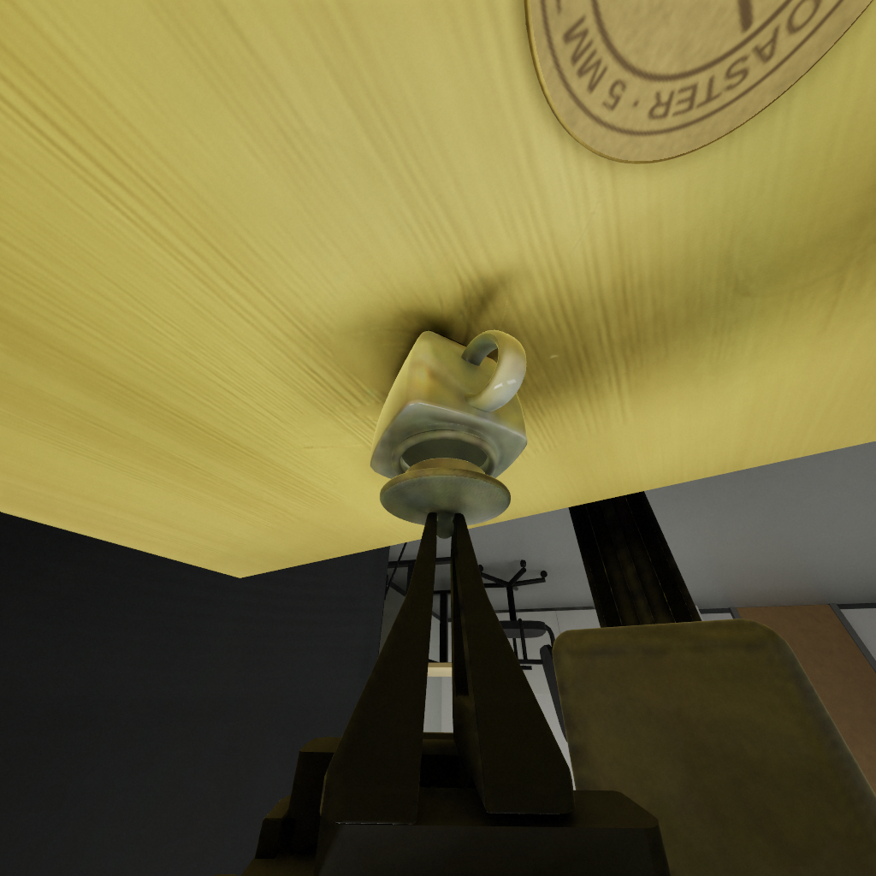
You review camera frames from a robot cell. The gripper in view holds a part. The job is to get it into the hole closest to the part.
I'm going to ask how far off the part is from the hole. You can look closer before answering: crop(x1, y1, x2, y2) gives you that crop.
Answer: crop(360, 380, 520, 540)
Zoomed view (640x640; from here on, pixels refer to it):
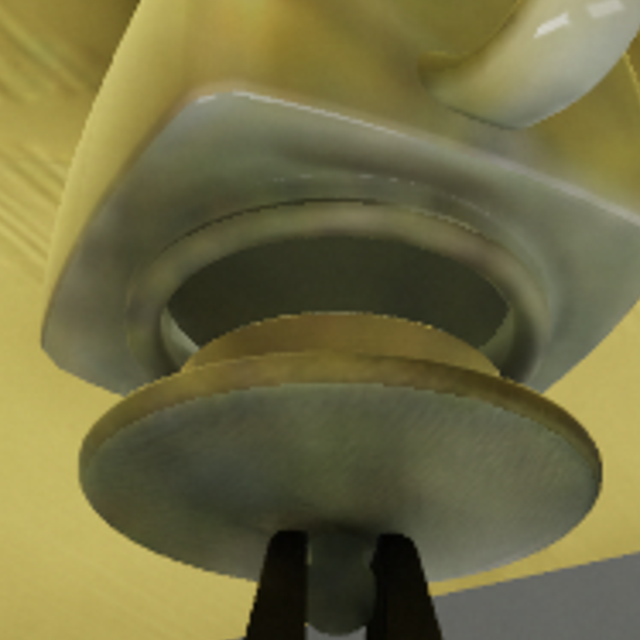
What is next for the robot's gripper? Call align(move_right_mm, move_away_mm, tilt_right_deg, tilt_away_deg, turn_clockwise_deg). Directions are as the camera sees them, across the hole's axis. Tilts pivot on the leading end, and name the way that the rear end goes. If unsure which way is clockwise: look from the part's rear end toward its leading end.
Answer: align(-0.4, -1.7, 1, -4, 0)
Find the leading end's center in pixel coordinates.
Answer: (339, 394)
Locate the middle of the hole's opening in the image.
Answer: (336, 351)
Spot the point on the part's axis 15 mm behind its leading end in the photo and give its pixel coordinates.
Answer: (338, 521)
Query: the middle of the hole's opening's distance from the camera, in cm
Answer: 14.5 cm
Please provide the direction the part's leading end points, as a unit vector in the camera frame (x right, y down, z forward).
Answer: [0.02, -0.82, 0.57]
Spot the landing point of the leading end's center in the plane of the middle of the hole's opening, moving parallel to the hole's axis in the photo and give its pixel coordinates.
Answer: (339, 360)
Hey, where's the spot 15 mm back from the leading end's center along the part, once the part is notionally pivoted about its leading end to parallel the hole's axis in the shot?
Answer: (339, 516)
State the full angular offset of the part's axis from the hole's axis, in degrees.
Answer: 4
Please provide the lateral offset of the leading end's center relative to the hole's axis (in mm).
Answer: 2
